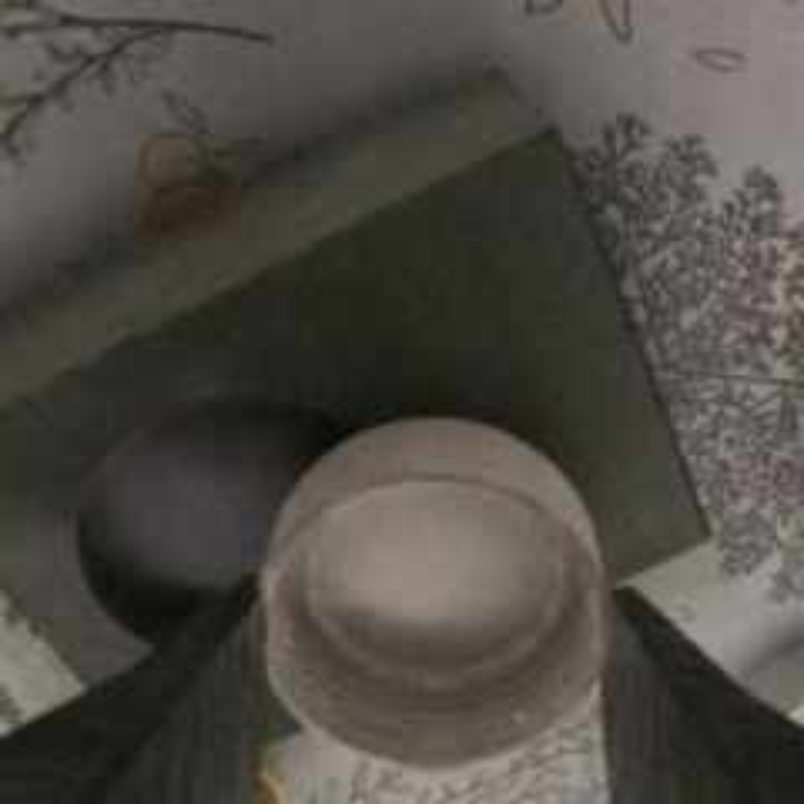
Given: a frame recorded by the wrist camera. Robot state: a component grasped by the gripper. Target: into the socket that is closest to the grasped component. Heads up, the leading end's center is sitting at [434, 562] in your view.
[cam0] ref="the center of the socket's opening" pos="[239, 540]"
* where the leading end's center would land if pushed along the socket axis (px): [422, 527]
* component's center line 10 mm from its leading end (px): [432, 604]
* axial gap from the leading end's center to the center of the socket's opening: 0.007 m
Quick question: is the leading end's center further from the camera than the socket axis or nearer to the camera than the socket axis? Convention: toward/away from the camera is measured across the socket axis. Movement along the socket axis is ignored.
further
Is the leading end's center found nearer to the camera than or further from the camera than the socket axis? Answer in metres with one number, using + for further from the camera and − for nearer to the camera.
0.005
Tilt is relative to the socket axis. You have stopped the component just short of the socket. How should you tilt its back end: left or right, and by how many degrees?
Right, 11.2°
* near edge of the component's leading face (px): [412, 415]
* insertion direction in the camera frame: [-0.18, -0.56, 0.81]
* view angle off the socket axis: 36.0°
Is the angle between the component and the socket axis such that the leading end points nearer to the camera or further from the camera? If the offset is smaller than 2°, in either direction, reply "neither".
further
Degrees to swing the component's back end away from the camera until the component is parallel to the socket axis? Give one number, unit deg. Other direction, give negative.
9.9
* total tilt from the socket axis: 14.9°
